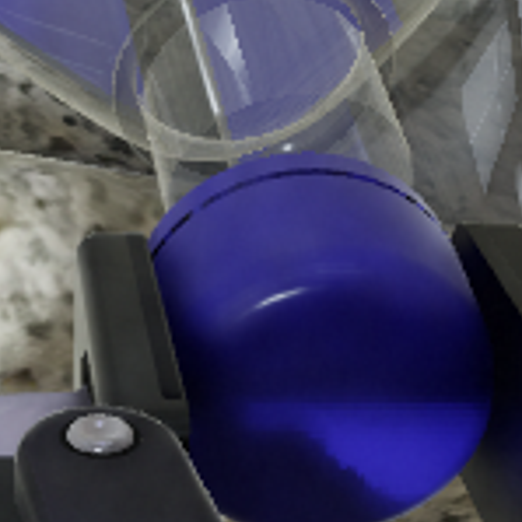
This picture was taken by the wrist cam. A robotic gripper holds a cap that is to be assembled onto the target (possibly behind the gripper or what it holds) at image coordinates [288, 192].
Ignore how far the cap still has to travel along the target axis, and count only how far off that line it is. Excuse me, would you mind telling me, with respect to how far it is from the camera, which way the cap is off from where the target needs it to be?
Too near the camera
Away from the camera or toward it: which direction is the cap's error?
Toward the camera.
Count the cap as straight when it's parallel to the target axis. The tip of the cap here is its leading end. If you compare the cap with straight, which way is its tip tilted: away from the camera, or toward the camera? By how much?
Away from the camera, 12 degrees
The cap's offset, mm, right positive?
-2.7 mm
